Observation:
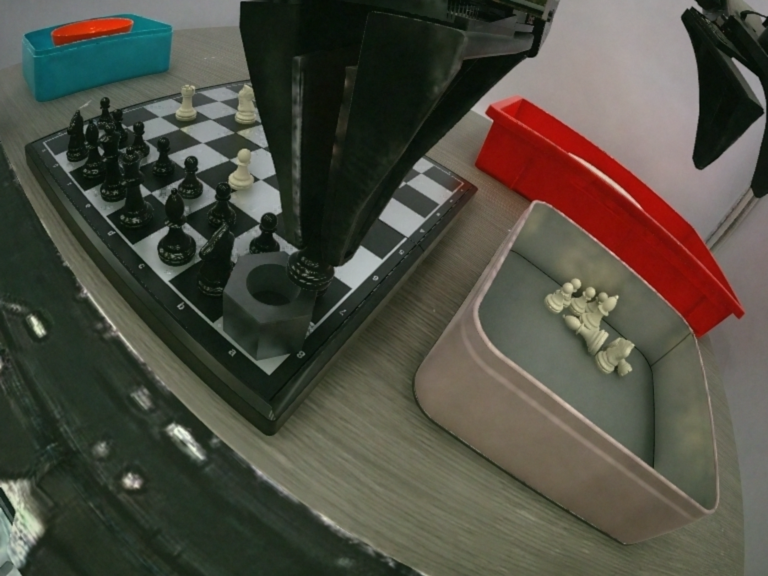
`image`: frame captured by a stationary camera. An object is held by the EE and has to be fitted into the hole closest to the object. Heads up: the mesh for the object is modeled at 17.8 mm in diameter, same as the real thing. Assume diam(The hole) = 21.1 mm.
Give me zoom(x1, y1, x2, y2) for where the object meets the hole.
zoom(210, 170, 410, 370)
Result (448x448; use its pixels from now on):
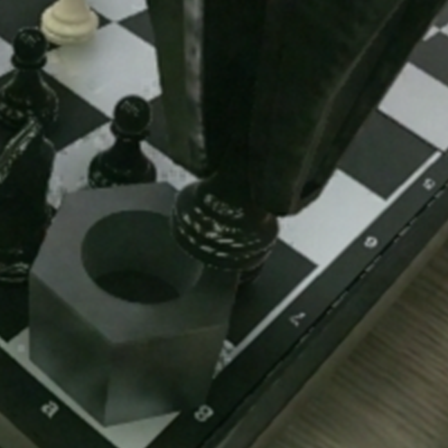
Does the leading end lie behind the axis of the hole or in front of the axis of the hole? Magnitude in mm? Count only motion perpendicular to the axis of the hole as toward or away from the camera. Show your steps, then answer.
Leading end at [219, 237], hole at [142, 254]
Gap along the axis ≈ 6.9 mm
Pushed straight in, it lands at [211, 264]
Its miss has a component of 5.6 px away from the viewer
Scale that way ≈ 4.37 px/mm
Offset = 5.6 / 4.37 = 1.3 mm
=> behind, 1.3 mm
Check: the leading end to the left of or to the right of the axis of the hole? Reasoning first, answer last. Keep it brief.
Leading end at [219, 237], hole at [142, 254]
Gap along the axis ≈ 6.9 mm
Pushed straight in, it lands at [211, 264]
Its miss has a component of 69.8 px to the right
Scale that way ≈ 5.87 px/mm
Offset = 69.8 / 5.87 = 11.9 mm
=> right
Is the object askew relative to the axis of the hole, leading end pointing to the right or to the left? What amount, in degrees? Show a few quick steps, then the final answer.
Leading end at [219, 237]
10 mm back along its center line: [237, 188]
If it were straight, that would be at [231, 193]
The difference has a component of 5.1 px to the right
At about 6.35 px/mm, that's 5.1 / 6.35 = 0.8 mm
Its back end leans asin(0.8 / 10) = 5° that way, so its leading end points to the left
=> left, 5 degrees
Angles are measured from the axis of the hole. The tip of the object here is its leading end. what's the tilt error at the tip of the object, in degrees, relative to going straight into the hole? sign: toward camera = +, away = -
+10°
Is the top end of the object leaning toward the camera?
No
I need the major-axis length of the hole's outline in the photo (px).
124 px
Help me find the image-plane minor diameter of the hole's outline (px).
93 px
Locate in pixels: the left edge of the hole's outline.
[82, 240]
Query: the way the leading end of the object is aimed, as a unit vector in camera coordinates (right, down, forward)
[-0.40, 0.75, 0.53]
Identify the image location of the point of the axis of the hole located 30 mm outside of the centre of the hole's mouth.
[169, 114]
